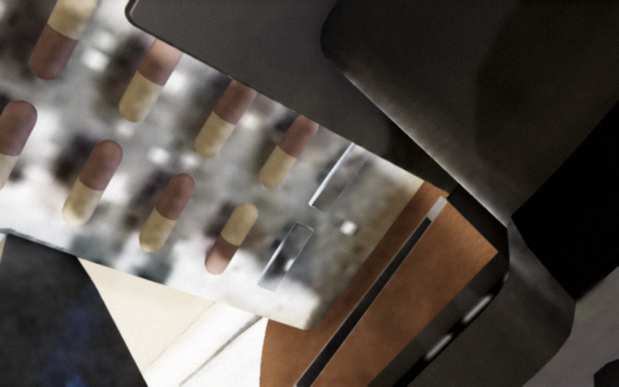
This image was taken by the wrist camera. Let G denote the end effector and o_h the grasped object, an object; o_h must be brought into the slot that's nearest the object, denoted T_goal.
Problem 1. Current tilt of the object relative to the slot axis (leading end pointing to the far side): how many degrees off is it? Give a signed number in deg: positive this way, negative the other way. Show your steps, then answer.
Leading end at (373, 248)
50 mm back along its center line: (212, 172)
If it were straight, that would be at (208, 168)
The difference has a component of 4.4 px to the near side
At about 1.32 px/mm, that's 4.4 / 1.32 = 3.3 mm
Its tail end leans asin(3.3 / 50) = 4° that way, so its leading end points to the far side
Final answer: 4

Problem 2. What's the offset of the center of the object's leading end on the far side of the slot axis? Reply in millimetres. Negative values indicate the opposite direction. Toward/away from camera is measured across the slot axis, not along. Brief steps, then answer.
Leading end at (373, 248), slot at (361, 311)
Gap along the axis ≈ 2.2 mm
Pushed straight in, it lands at (379, 251)
Its miss has a component of 6.6 px to the far side
Scale that way ≈ 2.31 px/mm
Offset = 6.6 / 2.31 = 2.9 mm
Final answer: 2.9

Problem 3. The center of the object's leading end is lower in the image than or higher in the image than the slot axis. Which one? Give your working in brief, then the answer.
Leading end at (373, 248), slot at (361, 311)
Gap along the axis ≈ 2.2 mm
Pushed straight in, it lands at (379, 251)
Its miss has a component of 62.8 px toward the top of the picture
Scale that way ≈ 3.78 px/mm
Offset = 62.8 / 3.78 = 16.6 mm
Final answer: Higher
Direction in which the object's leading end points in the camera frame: [0.77, 0.38, 0.51]
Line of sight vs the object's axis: 50°
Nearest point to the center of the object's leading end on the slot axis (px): (354, 309)
